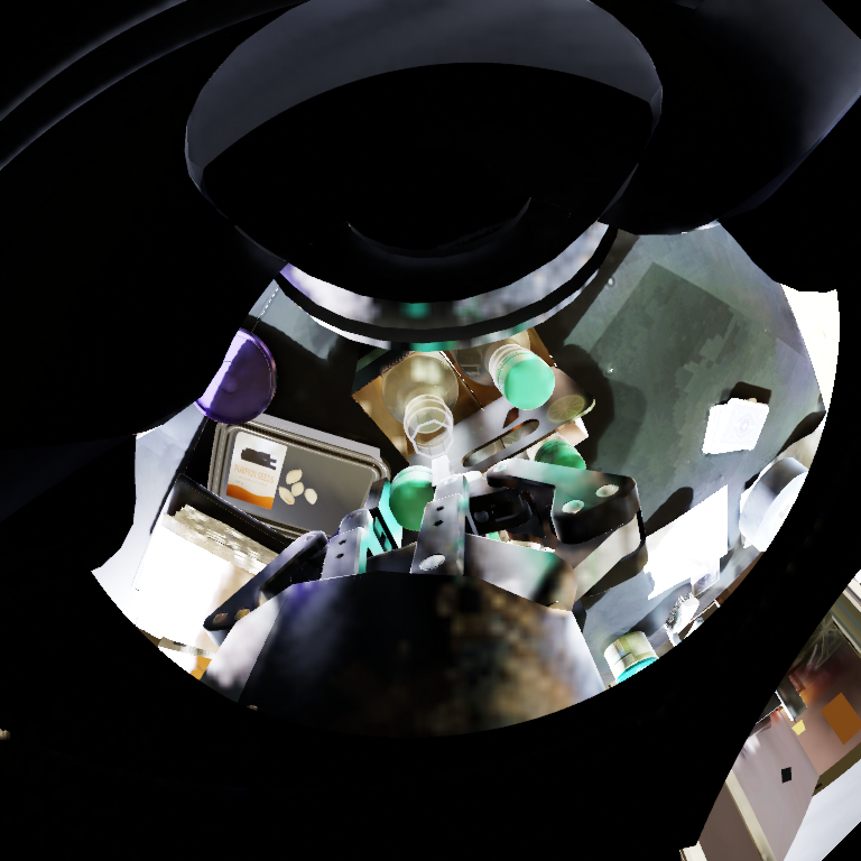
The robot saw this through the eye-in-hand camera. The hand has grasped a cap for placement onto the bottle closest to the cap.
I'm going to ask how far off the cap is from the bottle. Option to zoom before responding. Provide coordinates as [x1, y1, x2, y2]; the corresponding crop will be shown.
[320, 360, 500, 540]
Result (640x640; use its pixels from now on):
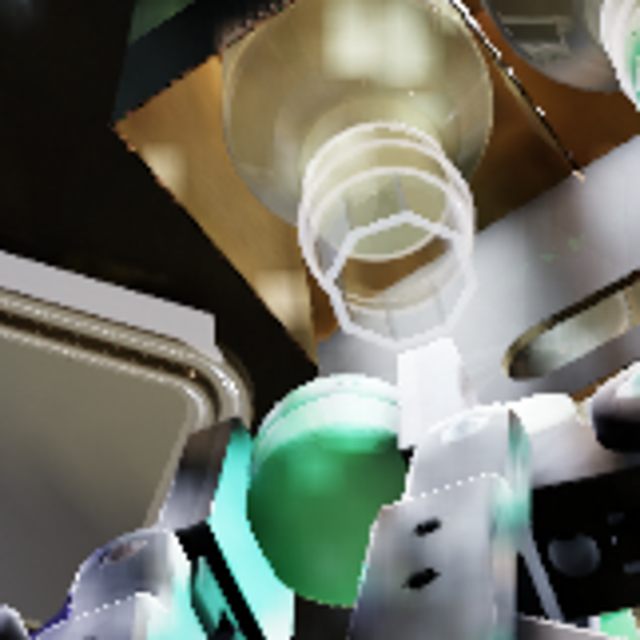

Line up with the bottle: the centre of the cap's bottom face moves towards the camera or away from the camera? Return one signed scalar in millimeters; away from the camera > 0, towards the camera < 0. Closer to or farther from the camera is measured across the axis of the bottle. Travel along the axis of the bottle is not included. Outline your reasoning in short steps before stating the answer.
Leading end at (348, 462), bottle at (401, 282)
Gap along the axis ≈ 12.1 mm
Pushed straight on, it lands at (341, 413)
Its miss has a component of 117.6 px away from the camera
Scale that way ≈ 6.31 px/mm
Offset = 117.6 / 6.31 = 18.6 mm
=> -18.6

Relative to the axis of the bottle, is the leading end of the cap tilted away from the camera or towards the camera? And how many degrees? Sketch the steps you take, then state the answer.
If it were straight, the cap would be seen about 35° from end-on
It's seen about 24° from end-on
Its back end leans 35 - 24 = 11° towards the camera, so its leading end points away from the camera
=> 11° away
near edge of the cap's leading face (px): (331, 375)
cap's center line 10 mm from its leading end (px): (347, 494)
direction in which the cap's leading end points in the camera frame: [-0.03, -0.27, 0.96]
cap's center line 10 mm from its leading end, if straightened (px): (354, 506)
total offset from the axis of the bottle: 21.9 mm
